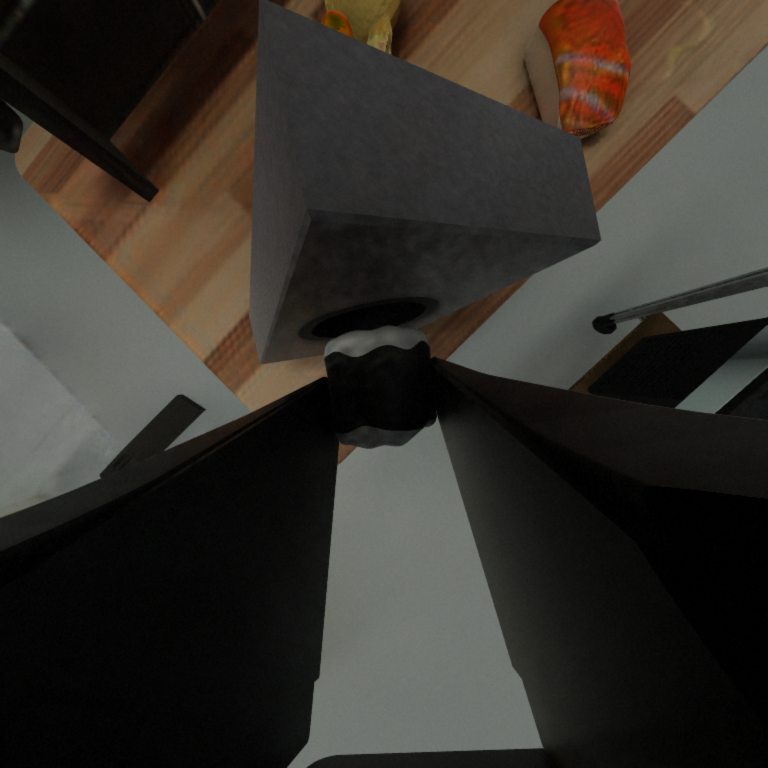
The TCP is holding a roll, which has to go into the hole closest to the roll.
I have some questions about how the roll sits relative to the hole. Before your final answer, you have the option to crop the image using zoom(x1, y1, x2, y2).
zoom(270, 300, 500, 530)
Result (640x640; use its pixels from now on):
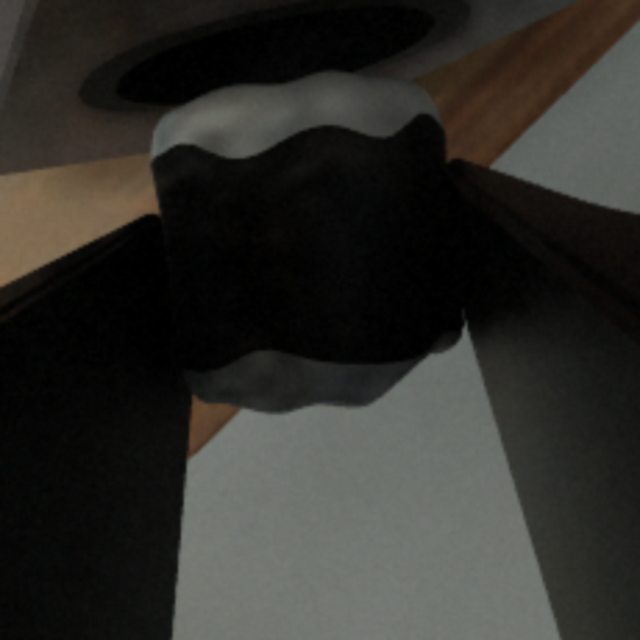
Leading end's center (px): (290, 104)
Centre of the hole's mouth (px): (276, 62)
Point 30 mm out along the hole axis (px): (330, 309)
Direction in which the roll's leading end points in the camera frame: [-0.12, -0.99, 0.08]
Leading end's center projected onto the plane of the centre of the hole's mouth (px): (280, 60)

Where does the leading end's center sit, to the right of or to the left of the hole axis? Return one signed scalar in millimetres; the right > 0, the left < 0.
+0.6

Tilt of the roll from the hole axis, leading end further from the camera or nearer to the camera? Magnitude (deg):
5.8 degrees further

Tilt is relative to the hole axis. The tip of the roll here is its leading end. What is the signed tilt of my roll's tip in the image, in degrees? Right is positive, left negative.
5.5°
